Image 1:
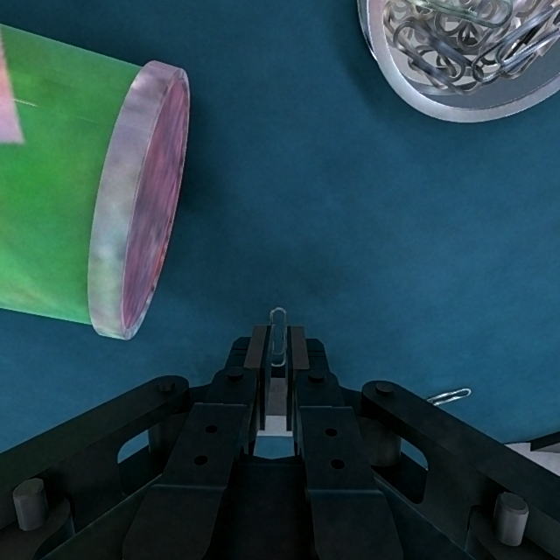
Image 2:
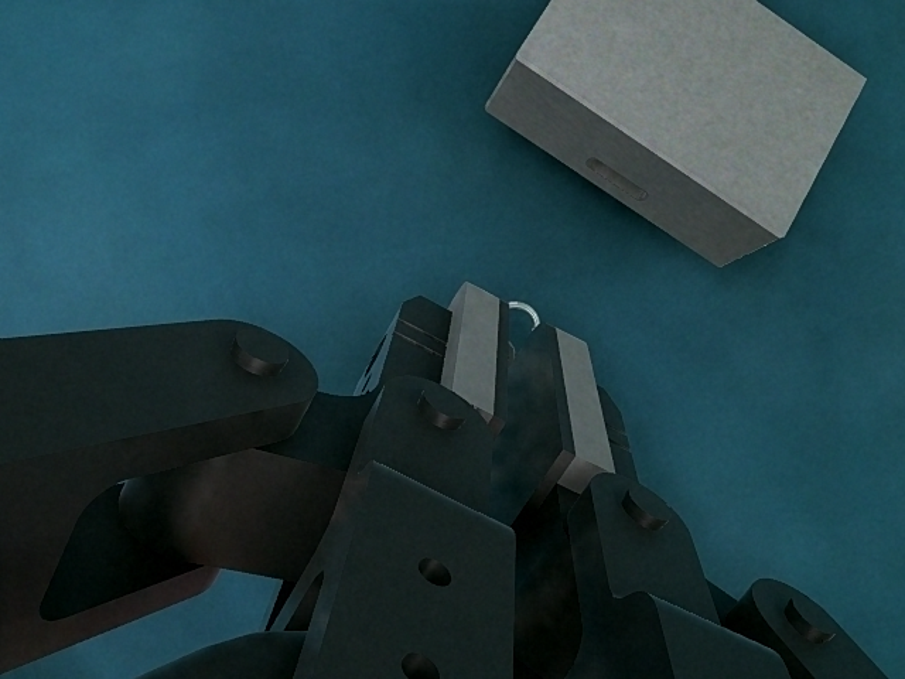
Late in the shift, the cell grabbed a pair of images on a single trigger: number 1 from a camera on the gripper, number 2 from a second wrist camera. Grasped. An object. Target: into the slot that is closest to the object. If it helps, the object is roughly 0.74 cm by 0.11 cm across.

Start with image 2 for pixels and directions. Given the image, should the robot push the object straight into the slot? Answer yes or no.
No. Swing the object's tail end 27° closer to the camera, pivoting on its leading end. Turn it 5° counterclockwise, as seen from its tail end. Shift the object 1.9 mm right. Then push it straight in.
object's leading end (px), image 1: (276, 366)
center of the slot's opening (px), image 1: (266, 388)
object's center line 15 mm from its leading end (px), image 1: (278, 336)
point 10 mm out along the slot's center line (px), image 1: (268, 379)
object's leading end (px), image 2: (527, 304)
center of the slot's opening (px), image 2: (617, 179)
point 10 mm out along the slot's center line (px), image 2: (586, 232)
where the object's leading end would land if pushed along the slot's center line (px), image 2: (606, 171)
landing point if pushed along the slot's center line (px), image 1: (270, 389)
